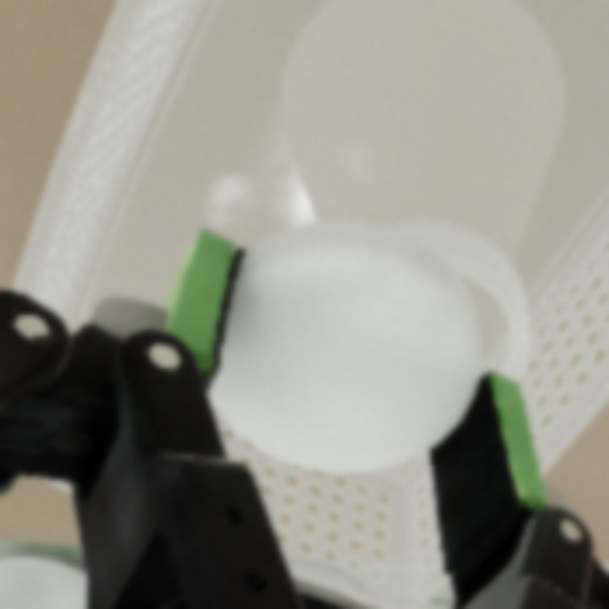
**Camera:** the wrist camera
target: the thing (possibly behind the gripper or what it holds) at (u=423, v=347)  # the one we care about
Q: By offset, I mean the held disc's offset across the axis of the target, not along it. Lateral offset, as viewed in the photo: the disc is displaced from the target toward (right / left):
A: Left

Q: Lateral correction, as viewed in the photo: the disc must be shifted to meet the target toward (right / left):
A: Right

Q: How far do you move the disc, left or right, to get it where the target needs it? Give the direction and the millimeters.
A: 16 mm right

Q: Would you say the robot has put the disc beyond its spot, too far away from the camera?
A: No

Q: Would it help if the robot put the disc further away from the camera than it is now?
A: Yes

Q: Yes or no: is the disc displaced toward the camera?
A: Yes

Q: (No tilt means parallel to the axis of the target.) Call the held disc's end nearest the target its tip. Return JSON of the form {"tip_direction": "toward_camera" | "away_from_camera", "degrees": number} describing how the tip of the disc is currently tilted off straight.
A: {"tip_direction": "toward_camera", "degrees": 3}

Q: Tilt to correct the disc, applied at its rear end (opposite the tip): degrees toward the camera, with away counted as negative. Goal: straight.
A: 3°

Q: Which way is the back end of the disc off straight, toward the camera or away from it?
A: Away from the camera, by 3°.
